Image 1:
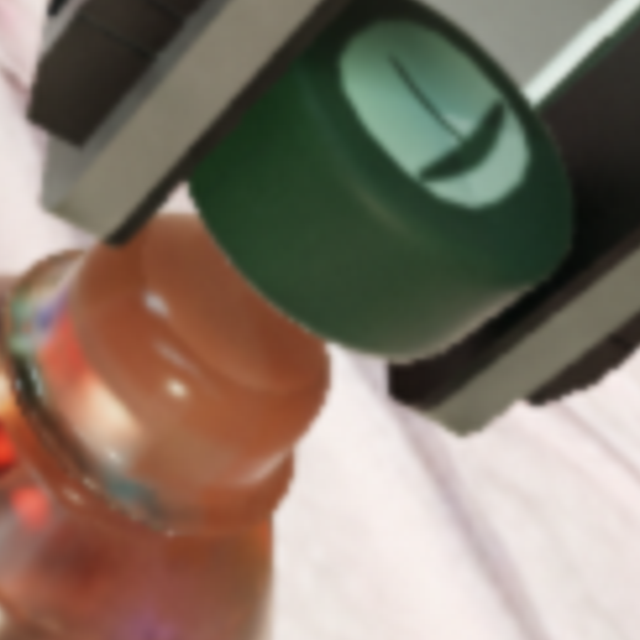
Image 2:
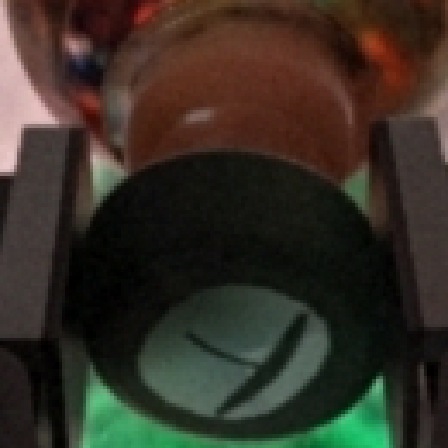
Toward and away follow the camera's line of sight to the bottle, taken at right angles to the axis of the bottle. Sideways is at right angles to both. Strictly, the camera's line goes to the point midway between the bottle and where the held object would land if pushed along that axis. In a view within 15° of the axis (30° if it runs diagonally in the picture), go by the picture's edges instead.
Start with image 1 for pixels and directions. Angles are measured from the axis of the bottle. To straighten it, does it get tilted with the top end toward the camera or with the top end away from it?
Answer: Top away
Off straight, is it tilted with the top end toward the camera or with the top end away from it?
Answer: Top toward
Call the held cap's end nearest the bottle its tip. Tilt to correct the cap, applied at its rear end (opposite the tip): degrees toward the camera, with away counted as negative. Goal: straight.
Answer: -5.4°
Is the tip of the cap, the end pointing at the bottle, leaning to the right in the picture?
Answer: No
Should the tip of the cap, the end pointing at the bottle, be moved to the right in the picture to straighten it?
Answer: Yes
